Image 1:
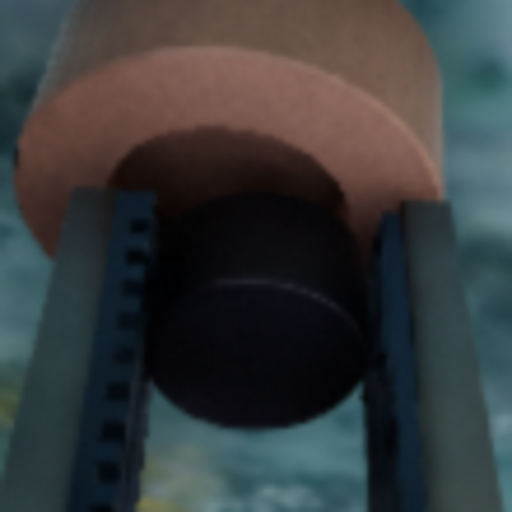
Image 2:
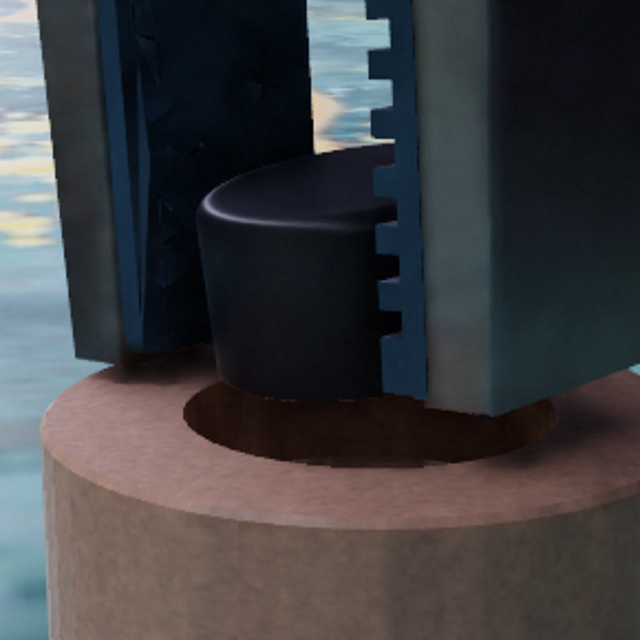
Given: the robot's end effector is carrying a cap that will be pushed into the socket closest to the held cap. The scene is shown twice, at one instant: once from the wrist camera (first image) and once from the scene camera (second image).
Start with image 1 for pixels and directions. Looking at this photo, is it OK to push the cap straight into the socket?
Not yet. Swing the cap's rear end 4° left and 8° to the far side, pivoting on its leading end. Shift the cap 4.7 mm left and 5.8 mm to the near side. Then guide it straight in.
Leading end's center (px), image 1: (259, 272)
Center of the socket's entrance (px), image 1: (227, 215)
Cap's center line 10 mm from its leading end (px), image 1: (257, 334)
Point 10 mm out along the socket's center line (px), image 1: (216, 283)
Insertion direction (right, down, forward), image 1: [0.06, -0.67, 0.74]
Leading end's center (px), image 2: (376, 346)
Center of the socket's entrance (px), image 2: (369, 410)
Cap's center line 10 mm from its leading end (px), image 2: (358, 226)
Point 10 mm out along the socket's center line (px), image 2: (371, 284)
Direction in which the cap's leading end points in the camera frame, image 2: [0.15, 0.92, 0.37]
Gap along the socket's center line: 3.1 mm
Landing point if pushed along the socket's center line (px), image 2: (375, 384)
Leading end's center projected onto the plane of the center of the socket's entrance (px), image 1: (262, 251)
